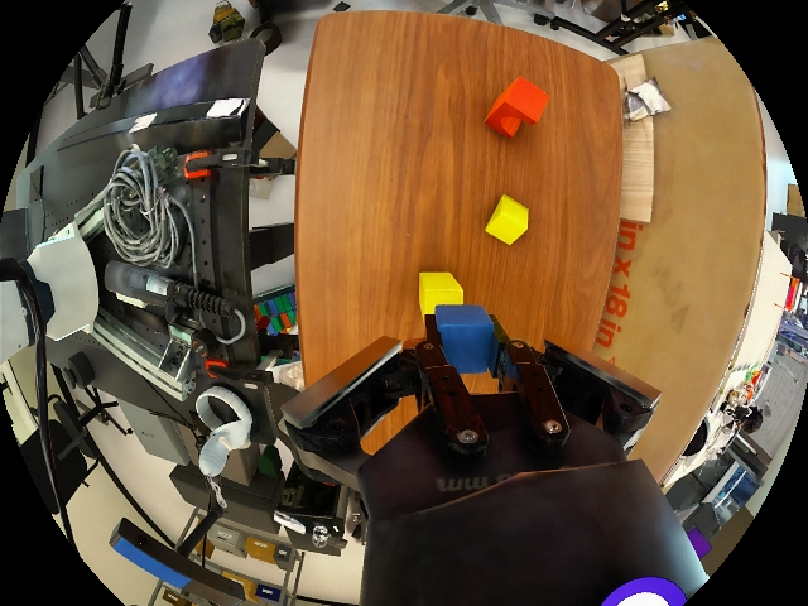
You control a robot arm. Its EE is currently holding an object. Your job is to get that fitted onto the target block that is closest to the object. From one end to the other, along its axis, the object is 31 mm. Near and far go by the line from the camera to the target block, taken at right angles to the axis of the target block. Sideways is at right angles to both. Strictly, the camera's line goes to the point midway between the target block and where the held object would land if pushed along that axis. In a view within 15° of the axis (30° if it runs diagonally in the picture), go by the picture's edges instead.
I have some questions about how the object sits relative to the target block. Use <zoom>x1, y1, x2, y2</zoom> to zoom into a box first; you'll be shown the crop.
<zoom>370, 230, 500, 360</zoom>
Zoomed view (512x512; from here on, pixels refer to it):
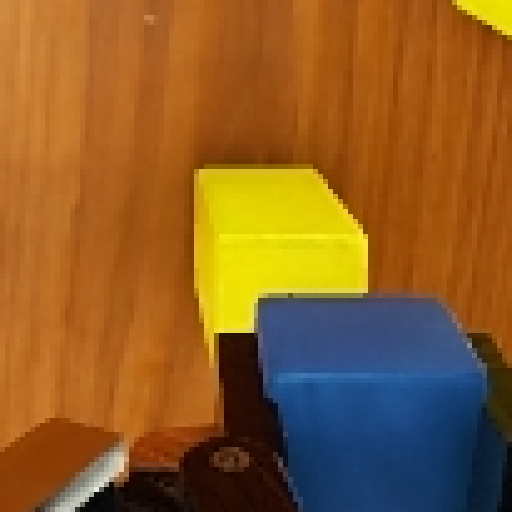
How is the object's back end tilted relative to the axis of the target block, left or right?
Left
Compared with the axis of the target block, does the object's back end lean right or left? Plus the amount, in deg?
Left, 4 deg
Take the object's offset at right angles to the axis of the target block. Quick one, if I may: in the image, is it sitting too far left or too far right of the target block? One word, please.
right
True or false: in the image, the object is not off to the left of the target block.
True
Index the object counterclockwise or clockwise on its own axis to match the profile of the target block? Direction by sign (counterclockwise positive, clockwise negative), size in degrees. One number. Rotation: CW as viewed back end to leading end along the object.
1
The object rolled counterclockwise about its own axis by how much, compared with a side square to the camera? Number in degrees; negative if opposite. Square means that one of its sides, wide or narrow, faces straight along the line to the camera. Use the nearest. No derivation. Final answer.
-20
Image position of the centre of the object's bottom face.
(342, 380)
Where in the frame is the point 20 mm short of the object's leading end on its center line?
(360, 440)
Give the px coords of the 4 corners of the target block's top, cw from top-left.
(215, 235), (371, 233), (362, 379), (213, 382)
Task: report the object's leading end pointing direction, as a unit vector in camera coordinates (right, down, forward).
[0.04, -0.35, 0.94]
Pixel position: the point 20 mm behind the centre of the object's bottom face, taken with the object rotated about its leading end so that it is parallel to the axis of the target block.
(367, 435)
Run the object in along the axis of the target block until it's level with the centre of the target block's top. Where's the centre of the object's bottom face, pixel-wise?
(306, 306)
